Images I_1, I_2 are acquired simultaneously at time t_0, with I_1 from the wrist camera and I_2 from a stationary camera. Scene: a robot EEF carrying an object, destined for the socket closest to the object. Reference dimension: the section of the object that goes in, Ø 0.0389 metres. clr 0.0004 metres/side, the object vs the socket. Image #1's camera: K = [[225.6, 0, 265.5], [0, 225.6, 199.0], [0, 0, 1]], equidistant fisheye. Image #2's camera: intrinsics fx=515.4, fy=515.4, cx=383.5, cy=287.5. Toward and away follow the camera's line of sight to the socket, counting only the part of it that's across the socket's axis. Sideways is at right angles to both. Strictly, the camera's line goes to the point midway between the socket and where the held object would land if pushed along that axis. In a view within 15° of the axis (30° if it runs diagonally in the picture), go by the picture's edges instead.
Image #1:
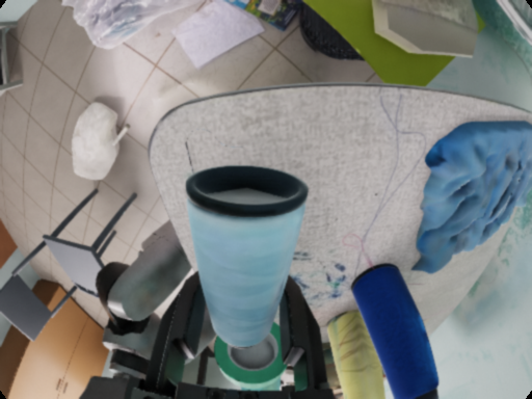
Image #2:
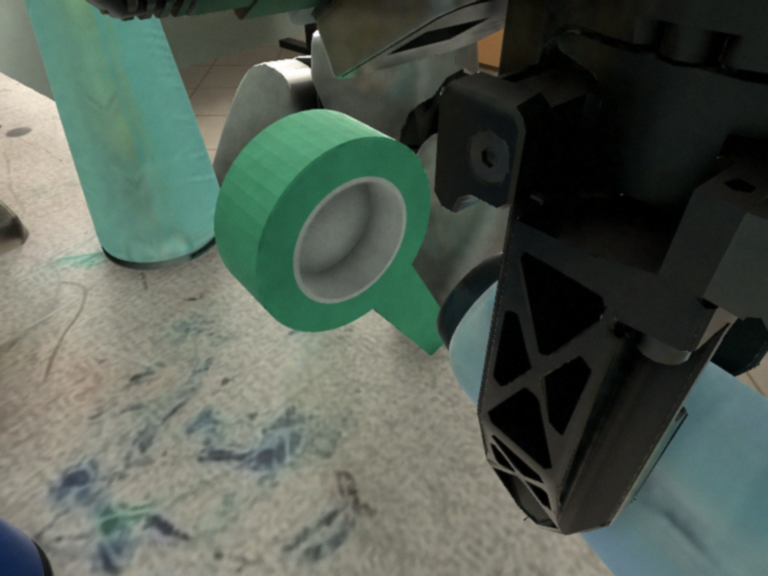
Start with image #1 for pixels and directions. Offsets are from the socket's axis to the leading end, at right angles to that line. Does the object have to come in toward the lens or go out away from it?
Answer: out
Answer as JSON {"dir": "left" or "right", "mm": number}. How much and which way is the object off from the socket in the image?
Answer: {"dir": "left", "mm": 8}
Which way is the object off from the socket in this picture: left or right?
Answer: left
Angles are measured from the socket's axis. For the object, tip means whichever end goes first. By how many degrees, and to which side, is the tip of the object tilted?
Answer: 2° to the left
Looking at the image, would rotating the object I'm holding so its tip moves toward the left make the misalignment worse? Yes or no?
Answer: Yes
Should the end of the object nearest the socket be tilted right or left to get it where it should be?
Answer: right
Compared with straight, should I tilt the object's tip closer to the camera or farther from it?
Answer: Farther from the camera.
